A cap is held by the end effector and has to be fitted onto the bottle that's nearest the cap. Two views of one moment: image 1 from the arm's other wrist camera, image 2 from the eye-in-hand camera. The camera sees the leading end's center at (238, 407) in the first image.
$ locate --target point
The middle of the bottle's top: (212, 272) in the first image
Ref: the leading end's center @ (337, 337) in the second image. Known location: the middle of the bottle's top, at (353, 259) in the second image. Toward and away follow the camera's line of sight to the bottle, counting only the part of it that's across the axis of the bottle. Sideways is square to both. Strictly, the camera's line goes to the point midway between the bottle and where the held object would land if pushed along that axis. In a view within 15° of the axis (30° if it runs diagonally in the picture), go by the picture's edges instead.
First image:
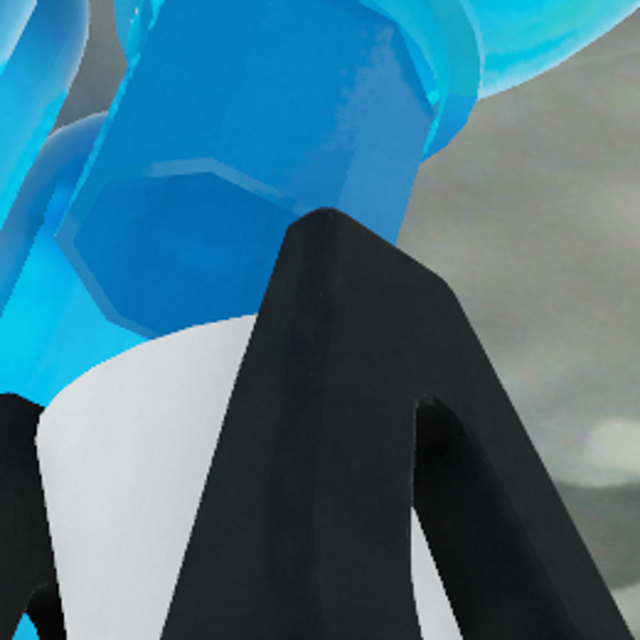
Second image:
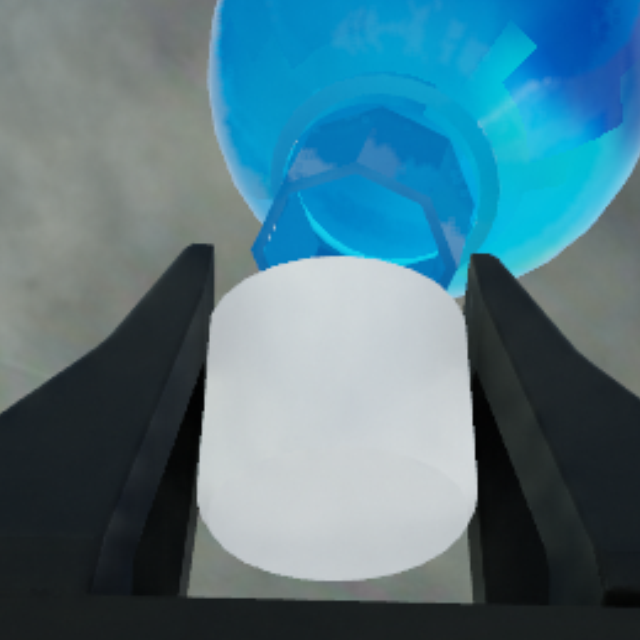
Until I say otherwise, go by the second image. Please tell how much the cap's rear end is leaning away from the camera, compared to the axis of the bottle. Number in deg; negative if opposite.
23
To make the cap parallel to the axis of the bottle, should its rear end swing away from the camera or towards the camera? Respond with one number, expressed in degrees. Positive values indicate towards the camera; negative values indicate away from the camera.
23
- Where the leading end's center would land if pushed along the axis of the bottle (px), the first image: (266, 323)
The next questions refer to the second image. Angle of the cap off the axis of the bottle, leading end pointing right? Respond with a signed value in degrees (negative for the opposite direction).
-18
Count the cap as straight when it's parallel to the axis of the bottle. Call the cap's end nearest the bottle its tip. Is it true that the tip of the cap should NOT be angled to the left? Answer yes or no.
yes
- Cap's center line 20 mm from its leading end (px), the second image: (338, 485)
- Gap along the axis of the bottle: 8.3 mm
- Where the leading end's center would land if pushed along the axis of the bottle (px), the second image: (349, 307)
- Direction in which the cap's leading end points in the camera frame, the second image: [-0.03, -0.73, 0.68]
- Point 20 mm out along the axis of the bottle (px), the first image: (134, 486)
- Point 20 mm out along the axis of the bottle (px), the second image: (323, 333)
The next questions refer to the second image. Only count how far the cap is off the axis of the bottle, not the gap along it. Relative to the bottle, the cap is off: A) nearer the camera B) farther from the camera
B
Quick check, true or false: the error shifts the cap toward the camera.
False
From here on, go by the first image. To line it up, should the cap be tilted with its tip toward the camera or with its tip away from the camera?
Tilt it 6° with its tip away from the camera.
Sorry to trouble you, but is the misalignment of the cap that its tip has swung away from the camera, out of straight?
No
